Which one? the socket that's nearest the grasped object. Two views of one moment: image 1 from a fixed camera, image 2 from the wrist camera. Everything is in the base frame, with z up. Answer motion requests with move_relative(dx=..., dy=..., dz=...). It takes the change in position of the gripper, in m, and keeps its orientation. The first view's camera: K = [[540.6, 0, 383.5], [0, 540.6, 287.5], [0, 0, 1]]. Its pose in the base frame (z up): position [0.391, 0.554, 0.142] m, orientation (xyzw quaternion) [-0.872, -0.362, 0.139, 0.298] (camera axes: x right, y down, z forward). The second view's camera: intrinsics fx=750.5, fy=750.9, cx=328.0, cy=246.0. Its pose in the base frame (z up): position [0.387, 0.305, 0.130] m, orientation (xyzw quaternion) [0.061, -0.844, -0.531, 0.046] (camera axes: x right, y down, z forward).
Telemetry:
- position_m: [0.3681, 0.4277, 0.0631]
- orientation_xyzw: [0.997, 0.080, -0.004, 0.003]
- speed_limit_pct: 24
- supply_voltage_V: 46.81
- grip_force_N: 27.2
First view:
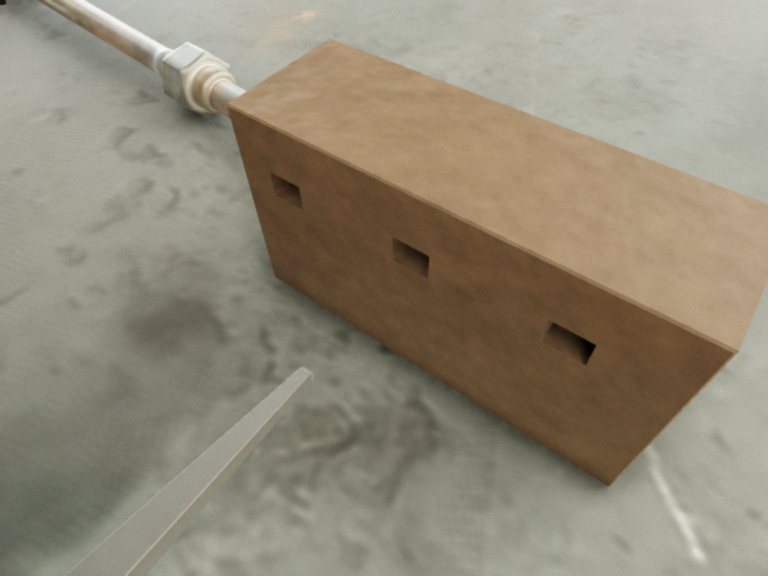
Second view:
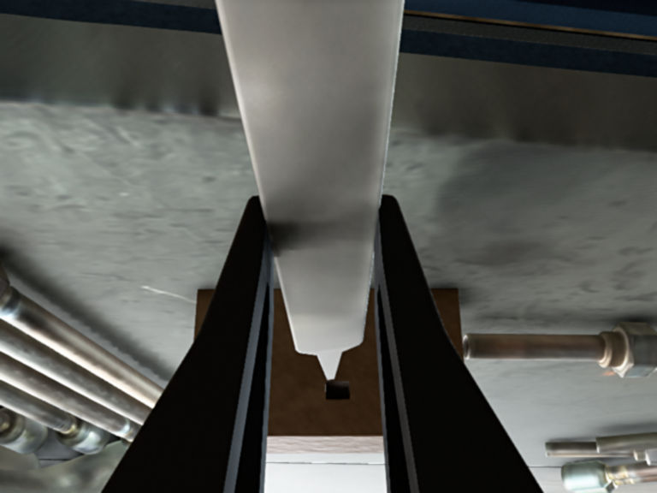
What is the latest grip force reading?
27.2 N

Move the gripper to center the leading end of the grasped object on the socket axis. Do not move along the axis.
move_relative(dx=-0.0033, dy=-0.0005, dz=-0.0048)

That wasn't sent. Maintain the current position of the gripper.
move_relative(dx=0.0000, dy=0.0000, dz=0.0000)
